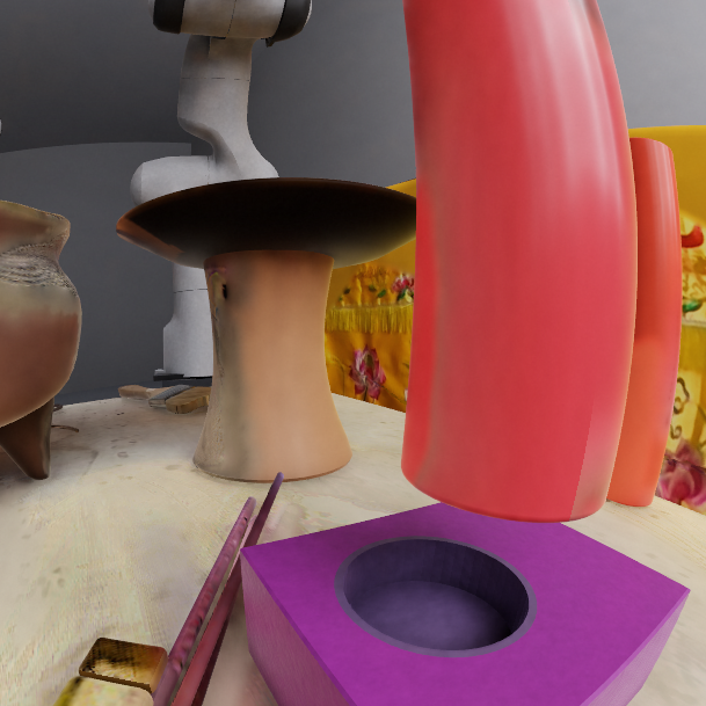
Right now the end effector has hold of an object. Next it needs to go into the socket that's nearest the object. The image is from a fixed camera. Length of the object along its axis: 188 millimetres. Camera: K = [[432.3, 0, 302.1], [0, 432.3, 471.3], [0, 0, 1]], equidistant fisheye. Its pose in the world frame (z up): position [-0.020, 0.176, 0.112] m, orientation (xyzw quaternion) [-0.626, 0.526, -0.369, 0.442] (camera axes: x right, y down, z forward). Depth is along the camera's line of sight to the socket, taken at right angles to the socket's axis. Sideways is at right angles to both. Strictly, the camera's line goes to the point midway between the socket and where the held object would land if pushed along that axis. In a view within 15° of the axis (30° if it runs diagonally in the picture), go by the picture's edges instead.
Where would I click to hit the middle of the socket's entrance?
(437, 585)
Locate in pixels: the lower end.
(503, 480)
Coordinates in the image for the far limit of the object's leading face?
(501, 454)
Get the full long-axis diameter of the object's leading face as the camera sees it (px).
206 px
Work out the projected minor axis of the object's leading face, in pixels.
67 px
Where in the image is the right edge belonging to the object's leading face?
(602, 495)
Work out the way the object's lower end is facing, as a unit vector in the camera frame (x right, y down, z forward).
[-0.01, 0.95, 0.32]
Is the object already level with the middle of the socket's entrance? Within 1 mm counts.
no
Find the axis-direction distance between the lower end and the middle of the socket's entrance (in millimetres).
24.0 mm
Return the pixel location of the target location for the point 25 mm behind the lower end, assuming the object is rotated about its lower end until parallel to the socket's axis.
(518, 334)
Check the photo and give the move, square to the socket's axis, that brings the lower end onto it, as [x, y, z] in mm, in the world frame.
[3.1, 8.5, 0.0]
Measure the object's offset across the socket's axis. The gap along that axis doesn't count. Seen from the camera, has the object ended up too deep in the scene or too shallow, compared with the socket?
Too shallow
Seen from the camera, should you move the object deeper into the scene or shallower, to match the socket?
Deeper
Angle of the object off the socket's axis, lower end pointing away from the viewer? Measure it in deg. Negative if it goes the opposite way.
-1
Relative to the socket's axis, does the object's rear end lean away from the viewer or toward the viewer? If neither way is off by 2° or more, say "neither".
neither
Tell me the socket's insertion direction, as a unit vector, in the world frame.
[0.00, 0.00, -1.00]
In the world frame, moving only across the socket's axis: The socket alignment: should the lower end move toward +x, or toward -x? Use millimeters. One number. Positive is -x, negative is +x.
-3.1
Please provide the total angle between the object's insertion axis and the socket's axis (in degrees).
1°
